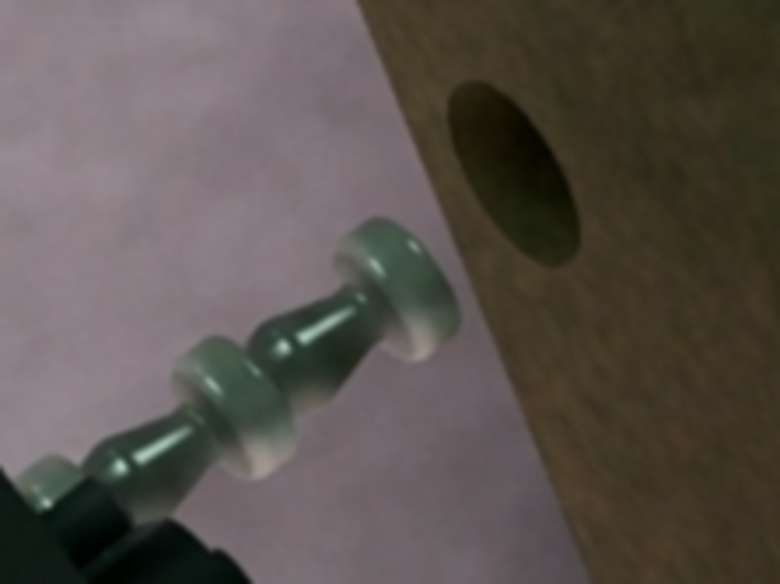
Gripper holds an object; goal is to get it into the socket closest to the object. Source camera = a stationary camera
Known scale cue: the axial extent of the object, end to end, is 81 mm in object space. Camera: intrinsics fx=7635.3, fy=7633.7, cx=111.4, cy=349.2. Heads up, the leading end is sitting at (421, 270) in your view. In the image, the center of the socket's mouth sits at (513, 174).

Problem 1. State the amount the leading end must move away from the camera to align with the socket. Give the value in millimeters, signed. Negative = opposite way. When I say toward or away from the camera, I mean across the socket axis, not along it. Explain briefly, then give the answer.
Leading end at (421, 270), socket at (513, 174)
Gap along the axis ≈ 13.7 mm
Pushed straight in, it lands at (557, 188)
Its miss has a component of 30.5 px closer to the camera
Scale that way ≈ 5.04 px/mm
Offset = 30.5 / 5.04 = 6.1 mm
=> 6.1
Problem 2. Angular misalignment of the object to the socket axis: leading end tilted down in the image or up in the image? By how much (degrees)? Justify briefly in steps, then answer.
Leading end at (421, 270)
30 mm back along its center line: (125, 489)
If it were straight, that would be at (115, 452)
The difference has a component of 37.4 px down in the image
At about 12.82 px/mm, that's 37.4 / 12.82 = 2.9 mm
Its back end leans asin(2.9 / 30) = 6° that way, so its leading end points up in the image
=> 6° up
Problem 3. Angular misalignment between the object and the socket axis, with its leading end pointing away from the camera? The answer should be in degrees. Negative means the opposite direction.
-6
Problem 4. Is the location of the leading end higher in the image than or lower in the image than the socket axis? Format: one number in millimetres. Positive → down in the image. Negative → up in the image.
2.8
